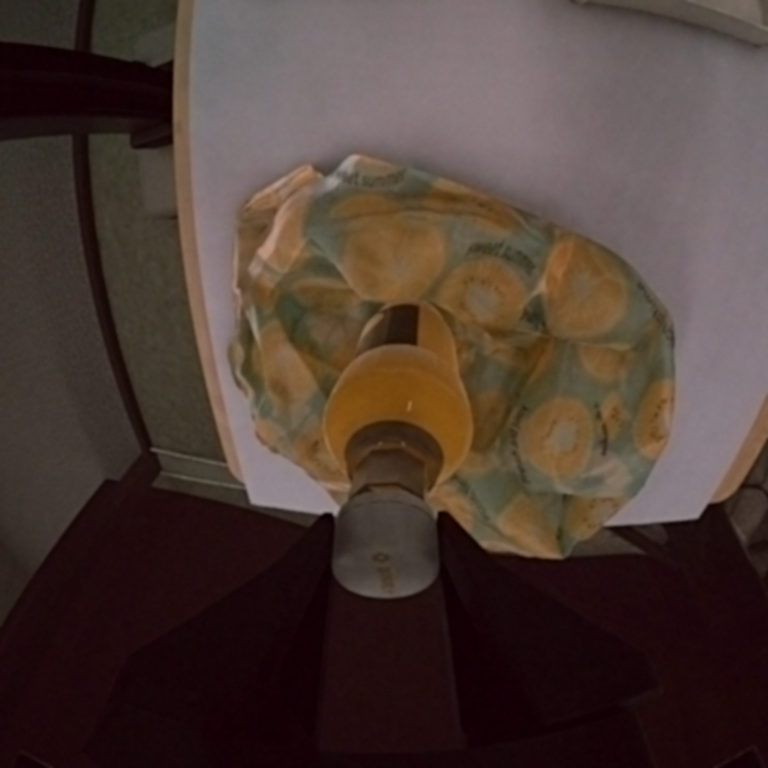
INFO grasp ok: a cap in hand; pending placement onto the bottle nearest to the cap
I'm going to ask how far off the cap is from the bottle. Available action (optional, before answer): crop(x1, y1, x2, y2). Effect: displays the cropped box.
crop(290, 450, 470, 630)
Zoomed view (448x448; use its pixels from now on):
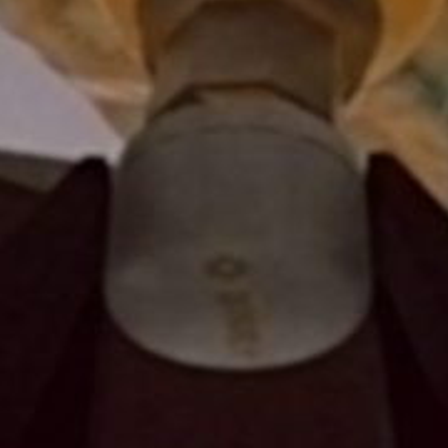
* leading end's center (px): (239, 182)
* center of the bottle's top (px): (243, 148)
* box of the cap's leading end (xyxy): [114, 99, 364, 250]
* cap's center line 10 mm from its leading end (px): (238, 247)
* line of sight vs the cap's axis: 52°
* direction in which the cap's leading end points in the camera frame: [0.01, -0.52, 0.86]
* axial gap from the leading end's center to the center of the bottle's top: 4.4 mm
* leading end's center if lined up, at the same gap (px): (239, 174)
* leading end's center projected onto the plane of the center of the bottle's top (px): (242, 156)
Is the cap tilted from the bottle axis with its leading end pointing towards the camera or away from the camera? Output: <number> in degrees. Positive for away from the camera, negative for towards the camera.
-1
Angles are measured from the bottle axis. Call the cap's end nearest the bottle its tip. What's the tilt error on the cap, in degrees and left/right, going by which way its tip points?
5° left
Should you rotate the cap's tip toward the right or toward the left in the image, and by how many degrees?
Toward the right, 5°
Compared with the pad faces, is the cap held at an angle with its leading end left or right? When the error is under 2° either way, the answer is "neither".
neither
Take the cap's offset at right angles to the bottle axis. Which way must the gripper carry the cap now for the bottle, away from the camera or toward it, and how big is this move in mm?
Toward the camera, 1.7 mm.
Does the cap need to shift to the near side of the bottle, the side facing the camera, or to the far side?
near
